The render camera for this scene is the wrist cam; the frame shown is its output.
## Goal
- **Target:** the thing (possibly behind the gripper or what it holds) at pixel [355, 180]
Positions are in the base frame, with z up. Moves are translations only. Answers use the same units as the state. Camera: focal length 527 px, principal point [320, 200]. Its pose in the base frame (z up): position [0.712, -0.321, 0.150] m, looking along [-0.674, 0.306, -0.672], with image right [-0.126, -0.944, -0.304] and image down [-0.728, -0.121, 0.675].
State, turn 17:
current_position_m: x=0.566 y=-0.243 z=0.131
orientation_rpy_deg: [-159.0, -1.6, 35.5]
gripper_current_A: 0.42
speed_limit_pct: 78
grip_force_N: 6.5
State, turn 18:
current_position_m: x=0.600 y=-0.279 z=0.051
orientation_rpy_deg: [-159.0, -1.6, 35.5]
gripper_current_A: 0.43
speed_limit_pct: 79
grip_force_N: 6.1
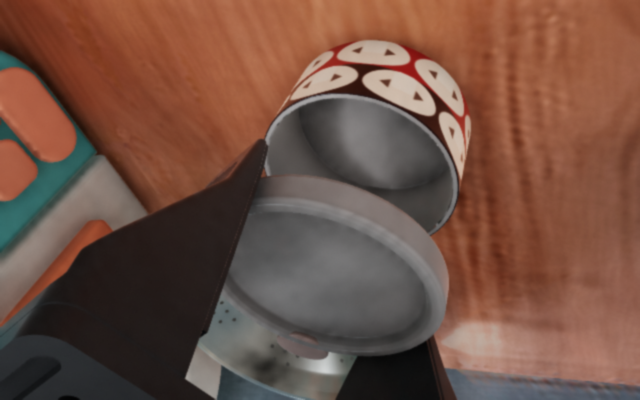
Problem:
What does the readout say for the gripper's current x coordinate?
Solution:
0.600
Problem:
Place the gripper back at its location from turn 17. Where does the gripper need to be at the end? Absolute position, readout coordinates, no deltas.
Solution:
x=0.566 y=-0.243 z=0.131
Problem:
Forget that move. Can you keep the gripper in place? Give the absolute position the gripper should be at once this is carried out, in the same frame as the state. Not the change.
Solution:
x=0.600 y=-0.279 z=0.051
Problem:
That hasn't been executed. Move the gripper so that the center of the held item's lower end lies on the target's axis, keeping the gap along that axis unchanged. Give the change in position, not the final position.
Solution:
x=0.003 y=0.000 z=0.000
